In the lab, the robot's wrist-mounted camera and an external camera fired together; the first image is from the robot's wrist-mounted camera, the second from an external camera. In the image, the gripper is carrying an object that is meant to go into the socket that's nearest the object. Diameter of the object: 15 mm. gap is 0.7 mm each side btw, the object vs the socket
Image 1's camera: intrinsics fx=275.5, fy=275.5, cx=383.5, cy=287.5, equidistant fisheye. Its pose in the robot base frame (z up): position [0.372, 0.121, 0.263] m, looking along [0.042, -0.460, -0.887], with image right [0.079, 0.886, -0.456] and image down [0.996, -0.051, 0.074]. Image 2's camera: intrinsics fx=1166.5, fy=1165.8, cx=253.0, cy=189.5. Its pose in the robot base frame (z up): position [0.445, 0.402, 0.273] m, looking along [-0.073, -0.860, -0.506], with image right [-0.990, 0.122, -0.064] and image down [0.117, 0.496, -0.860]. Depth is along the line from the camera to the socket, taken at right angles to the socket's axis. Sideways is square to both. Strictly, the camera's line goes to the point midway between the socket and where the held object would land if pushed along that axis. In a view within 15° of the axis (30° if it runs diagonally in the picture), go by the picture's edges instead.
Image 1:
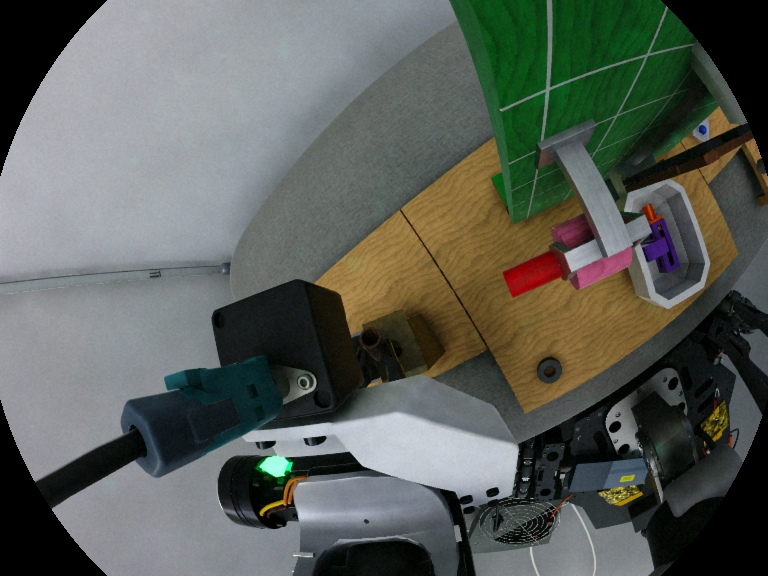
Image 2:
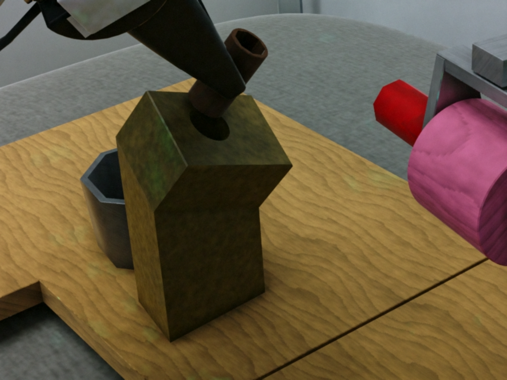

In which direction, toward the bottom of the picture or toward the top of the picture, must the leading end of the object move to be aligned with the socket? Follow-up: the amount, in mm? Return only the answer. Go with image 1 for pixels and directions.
up, 2 mm
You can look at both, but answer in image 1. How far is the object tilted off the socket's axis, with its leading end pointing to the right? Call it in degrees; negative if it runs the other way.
2.8
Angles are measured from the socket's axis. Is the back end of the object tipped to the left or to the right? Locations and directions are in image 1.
left
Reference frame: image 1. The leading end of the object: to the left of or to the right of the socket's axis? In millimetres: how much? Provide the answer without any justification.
left, 8 mm
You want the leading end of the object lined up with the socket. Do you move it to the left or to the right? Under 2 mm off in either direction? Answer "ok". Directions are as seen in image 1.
right
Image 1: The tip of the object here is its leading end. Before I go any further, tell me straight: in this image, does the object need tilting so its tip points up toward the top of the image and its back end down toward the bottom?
Yes
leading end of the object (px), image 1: (381, 351)
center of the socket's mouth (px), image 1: (391, 349)
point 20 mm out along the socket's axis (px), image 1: (386, 341)
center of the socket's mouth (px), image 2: (209, 123)
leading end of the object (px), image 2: (205, 103)
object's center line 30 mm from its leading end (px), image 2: (250, 42)
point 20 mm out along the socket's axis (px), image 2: (237, 84)
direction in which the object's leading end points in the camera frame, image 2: [-0.54, 0.66, 0.53]
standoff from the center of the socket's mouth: 2 mm
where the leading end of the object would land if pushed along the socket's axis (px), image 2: (202, 107)
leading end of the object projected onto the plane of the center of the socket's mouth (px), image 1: (381, 352)
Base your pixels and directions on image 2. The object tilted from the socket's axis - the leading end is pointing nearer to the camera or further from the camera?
nearer
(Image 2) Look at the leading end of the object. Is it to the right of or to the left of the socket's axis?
left
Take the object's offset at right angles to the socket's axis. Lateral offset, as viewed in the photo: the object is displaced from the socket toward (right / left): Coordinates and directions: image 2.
Left
